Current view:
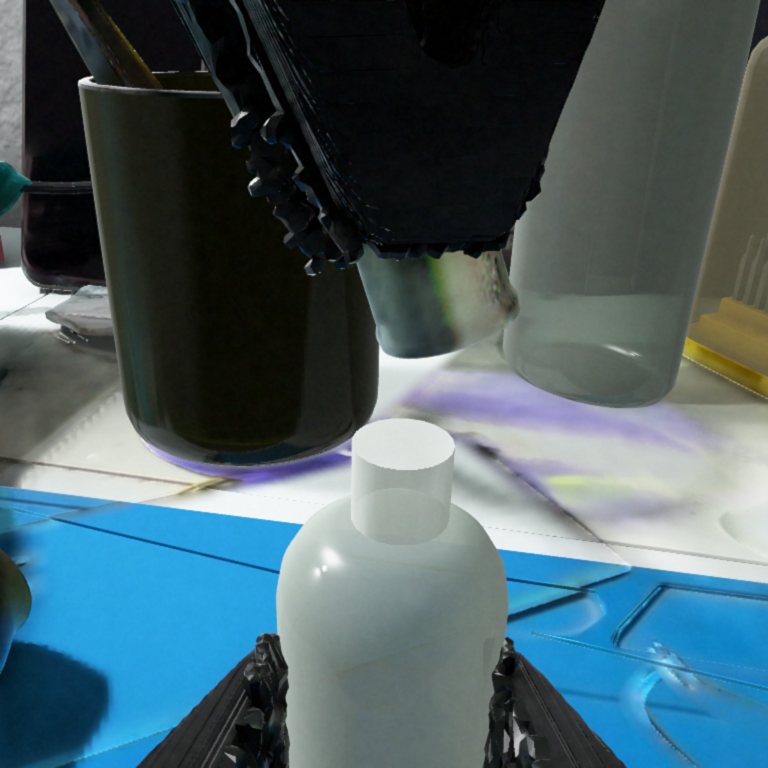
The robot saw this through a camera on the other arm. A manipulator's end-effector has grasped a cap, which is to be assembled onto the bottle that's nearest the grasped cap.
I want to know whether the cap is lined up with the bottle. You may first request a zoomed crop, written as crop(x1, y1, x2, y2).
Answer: crop(270, 250, 560, 540)
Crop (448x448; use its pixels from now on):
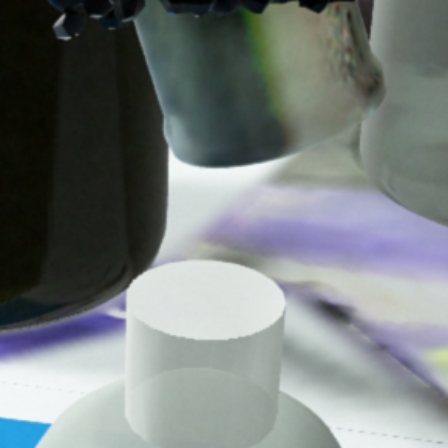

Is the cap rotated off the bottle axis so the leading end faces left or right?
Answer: Right

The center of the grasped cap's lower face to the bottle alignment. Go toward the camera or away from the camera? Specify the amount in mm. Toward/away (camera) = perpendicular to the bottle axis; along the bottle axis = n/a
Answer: 3.5 mm toward

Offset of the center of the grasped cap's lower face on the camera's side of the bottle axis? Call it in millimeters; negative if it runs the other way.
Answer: -3.5

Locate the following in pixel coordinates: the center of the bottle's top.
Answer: (205, 297)

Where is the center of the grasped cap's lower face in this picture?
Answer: (277, 116)

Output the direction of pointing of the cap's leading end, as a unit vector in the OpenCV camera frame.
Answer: [0.30, 0.87, 0.38]

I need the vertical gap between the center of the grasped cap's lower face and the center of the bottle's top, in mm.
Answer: 12.0

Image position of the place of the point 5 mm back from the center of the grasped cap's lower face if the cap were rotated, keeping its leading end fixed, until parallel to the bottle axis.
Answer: (281, 43)

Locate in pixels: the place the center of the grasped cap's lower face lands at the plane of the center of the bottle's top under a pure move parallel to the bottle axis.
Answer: (266, 276)
